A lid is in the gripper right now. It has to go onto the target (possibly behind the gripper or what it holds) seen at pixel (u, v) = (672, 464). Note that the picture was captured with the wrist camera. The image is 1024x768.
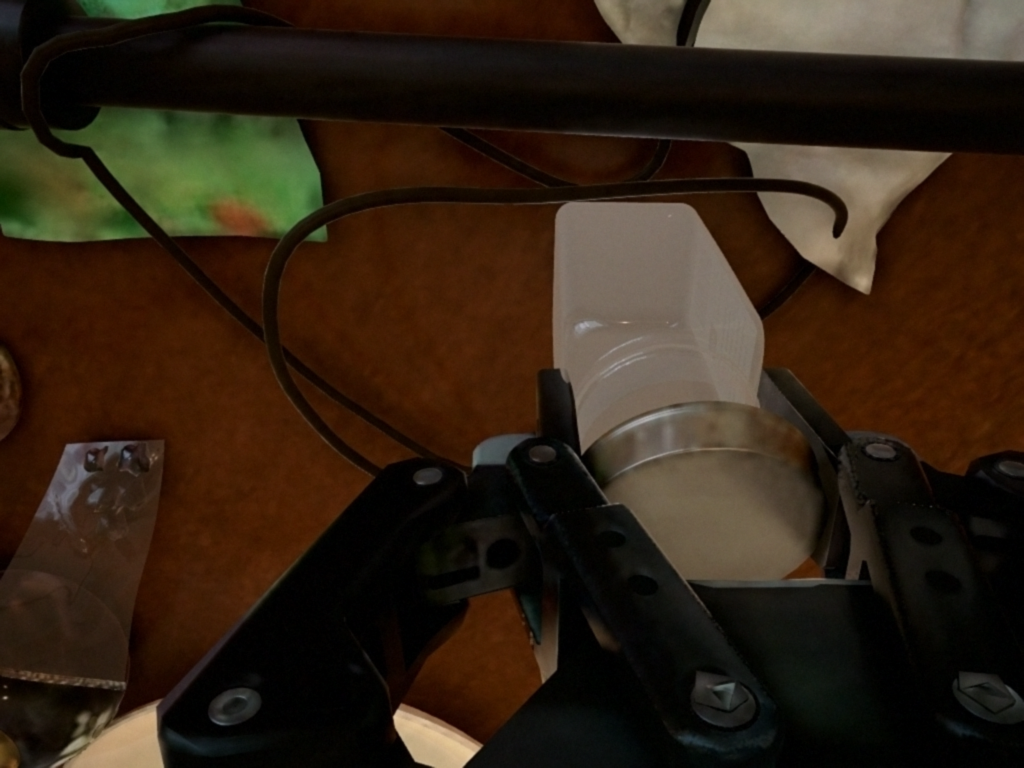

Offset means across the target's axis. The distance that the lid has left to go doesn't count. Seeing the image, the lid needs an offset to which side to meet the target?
The left
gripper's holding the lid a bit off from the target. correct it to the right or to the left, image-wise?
to the left
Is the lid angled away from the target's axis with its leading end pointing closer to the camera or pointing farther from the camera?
closer
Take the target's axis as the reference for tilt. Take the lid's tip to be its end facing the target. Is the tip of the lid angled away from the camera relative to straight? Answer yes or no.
no
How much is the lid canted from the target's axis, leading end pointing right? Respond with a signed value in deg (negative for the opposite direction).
4
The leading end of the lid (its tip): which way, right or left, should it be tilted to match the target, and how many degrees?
Left, 4°
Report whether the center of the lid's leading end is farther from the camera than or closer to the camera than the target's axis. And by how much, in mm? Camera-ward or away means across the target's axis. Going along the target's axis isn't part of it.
1.7 mm farther
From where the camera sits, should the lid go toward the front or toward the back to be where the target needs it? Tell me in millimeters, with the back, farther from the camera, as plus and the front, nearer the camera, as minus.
-1.7 mm
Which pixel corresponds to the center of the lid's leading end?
[689, 488]
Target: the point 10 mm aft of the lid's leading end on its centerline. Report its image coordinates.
[698, 532]
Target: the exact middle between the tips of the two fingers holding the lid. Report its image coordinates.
[657, 404]
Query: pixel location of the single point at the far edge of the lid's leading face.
[711, 558]
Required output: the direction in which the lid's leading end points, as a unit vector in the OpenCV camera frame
[0.01, -0.66, 0.75]
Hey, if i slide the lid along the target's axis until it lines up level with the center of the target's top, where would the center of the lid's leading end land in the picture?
[683, 469]
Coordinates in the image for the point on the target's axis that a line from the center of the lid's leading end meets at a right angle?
[678, 484]
